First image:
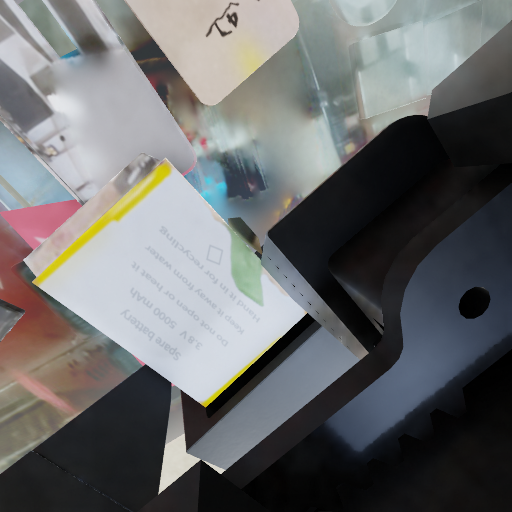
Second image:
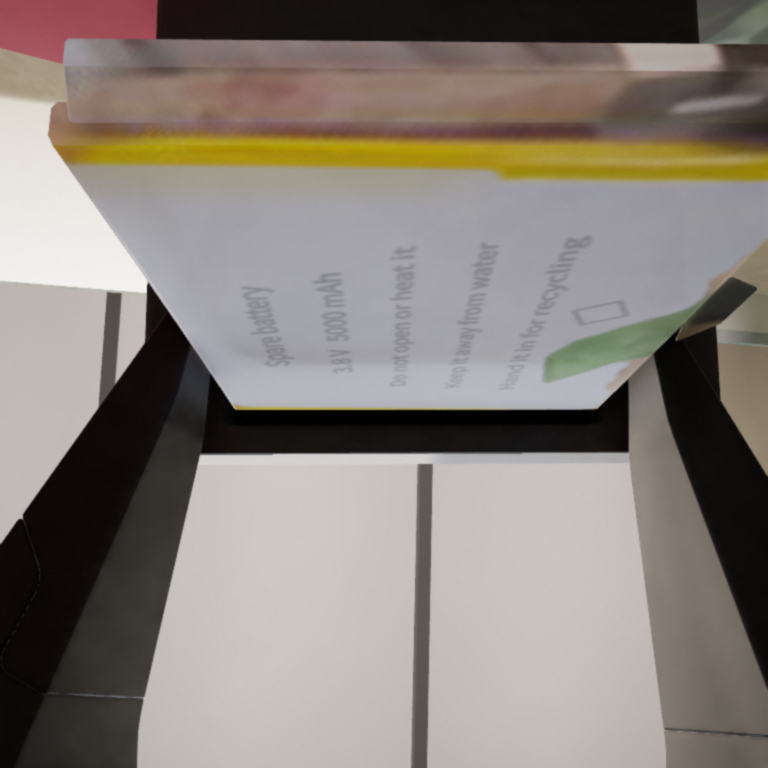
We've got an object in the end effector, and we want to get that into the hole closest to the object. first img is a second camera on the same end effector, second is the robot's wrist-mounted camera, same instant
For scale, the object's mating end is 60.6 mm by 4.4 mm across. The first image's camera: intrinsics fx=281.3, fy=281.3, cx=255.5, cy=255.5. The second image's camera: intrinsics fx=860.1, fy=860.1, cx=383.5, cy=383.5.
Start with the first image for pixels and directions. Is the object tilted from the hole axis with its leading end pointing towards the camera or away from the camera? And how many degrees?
Towards, 7°
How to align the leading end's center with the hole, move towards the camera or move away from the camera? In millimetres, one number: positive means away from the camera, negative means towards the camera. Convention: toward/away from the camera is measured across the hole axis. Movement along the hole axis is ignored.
0.5
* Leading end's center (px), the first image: [256, 358]
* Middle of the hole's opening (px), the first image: [259, 361]
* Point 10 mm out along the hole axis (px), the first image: [245, 350]
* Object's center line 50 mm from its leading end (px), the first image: [171, 283]
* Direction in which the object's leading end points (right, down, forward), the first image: [0.64, 0.69, 0.35]
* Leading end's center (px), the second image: [415, 399]
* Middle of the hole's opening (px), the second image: [412, 399]
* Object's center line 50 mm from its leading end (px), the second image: [430, 284]
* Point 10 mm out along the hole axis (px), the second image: [414, 391]
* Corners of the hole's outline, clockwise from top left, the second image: [222, 374], [603, 372], [605, 424], [221, 425]
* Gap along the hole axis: 3.0 mm
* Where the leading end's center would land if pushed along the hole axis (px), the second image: [414, 401]
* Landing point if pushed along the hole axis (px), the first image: [260, 361]
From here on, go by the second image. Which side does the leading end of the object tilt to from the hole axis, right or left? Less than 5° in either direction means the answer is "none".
none
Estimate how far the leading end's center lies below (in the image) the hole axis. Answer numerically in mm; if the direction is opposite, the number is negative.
0.4
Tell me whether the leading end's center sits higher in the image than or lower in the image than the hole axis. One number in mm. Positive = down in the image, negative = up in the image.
0.4
